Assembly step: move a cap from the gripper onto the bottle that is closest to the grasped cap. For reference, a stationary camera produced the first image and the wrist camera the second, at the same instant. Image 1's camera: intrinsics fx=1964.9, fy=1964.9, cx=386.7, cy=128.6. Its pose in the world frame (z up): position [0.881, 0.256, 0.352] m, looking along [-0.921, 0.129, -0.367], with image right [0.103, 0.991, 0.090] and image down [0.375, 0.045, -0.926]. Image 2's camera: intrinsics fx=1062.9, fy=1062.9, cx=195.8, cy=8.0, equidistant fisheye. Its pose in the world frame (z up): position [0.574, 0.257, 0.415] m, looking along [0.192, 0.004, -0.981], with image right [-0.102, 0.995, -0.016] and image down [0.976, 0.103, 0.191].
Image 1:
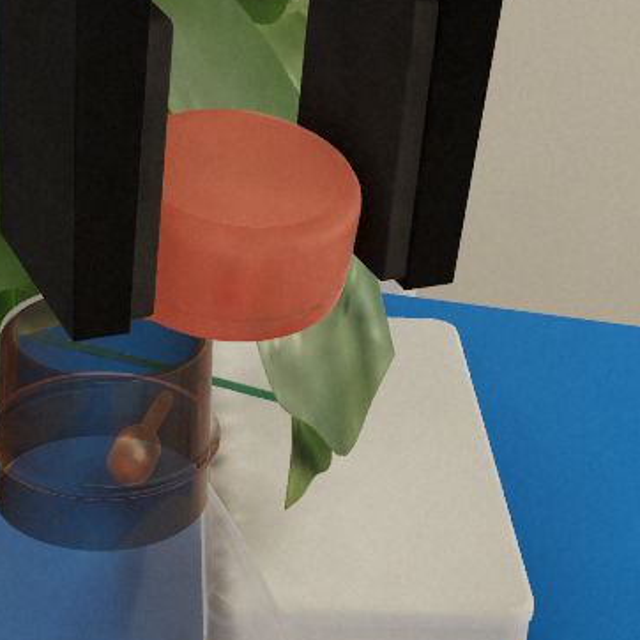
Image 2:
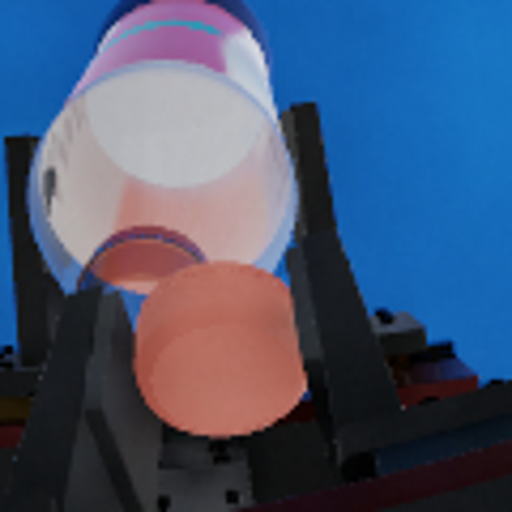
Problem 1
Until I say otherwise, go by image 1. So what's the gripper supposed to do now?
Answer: Swing the cap's back end 4° to the left and 10° away from the viewer, pivoting on its leading end. Shift the cap 13.6 mm to the left and 7.0 mm toward the viewer. Then guide it straight on.
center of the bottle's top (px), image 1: (107, 330)
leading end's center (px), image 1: (224, 268)
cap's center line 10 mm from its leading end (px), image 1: (234, 201)
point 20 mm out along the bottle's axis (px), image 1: (113, 177)
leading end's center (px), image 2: (220, 325)
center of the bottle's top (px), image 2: (141, 335)
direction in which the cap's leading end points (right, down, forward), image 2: [-0.03, -0.37, 0.93]
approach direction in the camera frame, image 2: [0.02, -0.19, 0.98]
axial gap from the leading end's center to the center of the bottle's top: 5.6 mm
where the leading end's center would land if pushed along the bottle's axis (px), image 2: (219, 311)
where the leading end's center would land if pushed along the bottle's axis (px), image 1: (221, 309)
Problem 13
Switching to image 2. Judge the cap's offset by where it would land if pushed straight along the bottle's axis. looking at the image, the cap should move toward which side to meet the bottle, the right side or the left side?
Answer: the left side
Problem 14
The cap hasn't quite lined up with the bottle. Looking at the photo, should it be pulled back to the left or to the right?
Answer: It should be pulled back to the left.
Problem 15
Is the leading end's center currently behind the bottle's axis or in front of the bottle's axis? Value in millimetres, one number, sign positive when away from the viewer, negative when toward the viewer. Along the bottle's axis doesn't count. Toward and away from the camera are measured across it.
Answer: -6.1
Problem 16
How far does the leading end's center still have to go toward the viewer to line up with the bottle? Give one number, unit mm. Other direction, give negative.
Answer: -6.1
